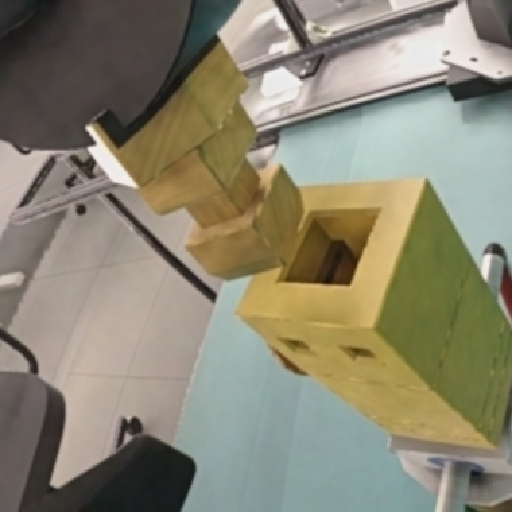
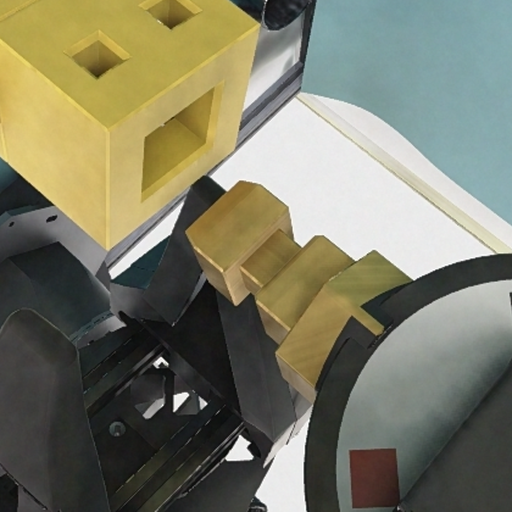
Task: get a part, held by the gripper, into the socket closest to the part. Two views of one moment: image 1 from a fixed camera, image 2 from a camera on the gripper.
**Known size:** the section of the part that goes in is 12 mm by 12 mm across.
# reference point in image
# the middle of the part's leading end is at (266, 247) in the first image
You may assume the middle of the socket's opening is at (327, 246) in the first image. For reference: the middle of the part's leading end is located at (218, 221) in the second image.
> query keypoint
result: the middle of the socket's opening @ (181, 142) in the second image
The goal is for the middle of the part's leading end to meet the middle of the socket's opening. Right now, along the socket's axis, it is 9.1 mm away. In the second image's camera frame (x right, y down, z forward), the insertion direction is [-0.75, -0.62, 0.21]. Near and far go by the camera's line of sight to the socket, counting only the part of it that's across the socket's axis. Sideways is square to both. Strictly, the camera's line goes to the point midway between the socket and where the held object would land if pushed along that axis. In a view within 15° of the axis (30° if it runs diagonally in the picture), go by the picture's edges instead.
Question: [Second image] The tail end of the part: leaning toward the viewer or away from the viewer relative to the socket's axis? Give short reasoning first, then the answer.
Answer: If it were straight, the part would be seen about 73° from end-on
It's seen about 65° from end-on
Its tail end leans 73 - 65 = 8° toward the viewer, so its leading end points away from the viewer
Answer: Toward
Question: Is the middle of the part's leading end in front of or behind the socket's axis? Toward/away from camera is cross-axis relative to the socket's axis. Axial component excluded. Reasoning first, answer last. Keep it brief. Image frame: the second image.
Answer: The second image: leading end at (218, 221), socket at (181, 142)
The first image: leading end at (266, 247), socket at (327, 246)
Let g be the gap along the axis, d the offset away from the second image's camera, and s the offset downward in the second image
s ≈ 4.9 mm
In the second image it looks 10.3 mm out along the axis: 0.92 g + 0.38 d - 0.01 s = 10.3
In the first image it looks 5.2 mm out along the axis: 0.77 g - 0.59 d + 0.25 s = 5.2
Solving: g = 9.1 mm, d = 5.2 mm
Answer: Behind
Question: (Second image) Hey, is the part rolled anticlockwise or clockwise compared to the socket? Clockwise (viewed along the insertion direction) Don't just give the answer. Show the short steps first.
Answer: Across its leading end, its midline runs from (188, 249) to (247, 194)
Matched to the socket, that would run from (187, 243) to (247, 199)
So it's rolled about 15° anticlockwise
Answer: Anticlockwise
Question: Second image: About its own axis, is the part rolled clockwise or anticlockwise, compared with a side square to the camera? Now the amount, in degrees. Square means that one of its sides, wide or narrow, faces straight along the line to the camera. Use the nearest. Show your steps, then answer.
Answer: Across its leading end, its midline runs from (188, 249) to (247, 194)
Square to the camera, that would run from (191, 252) to (245, 190)
So it's rolled about 14° clockwise
Answer: 14° clockwise
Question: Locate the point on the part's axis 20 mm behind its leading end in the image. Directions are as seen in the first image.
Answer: (177, 131)
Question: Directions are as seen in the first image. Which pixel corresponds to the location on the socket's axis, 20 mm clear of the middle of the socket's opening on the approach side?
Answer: (252, 152)
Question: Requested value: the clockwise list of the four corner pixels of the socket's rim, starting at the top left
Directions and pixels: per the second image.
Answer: (147, 137), (221, 83), (210, 146), (143, 199)
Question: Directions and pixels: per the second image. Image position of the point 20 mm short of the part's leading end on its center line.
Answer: (328, 315)
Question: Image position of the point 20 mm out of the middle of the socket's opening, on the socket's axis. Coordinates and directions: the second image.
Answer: (297, 237)
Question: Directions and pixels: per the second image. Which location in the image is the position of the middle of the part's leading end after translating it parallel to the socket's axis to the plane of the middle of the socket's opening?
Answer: (169, 180)
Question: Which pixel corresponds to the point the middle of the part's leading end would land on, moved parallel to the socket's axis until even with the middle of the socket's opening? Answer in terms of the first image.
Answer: (302, 284)
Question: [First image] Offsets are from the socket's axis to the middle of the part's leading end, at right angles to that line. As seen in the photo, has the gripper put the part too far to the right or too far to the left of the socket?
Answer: It has put it too far to the left.
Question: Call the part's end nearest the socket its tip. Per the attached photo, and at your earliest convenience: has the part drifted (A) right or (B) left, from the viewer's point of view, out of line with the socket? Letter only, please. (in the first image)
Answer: B
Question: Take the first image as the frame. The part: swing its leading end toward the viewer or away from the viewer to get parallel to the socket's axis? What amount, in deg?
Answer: 7° away
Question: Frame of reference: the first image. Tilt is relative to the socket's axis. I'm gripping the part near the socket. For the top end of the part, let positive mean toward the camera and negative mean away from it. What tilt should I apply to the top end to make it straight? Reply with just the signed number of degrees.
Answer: 7
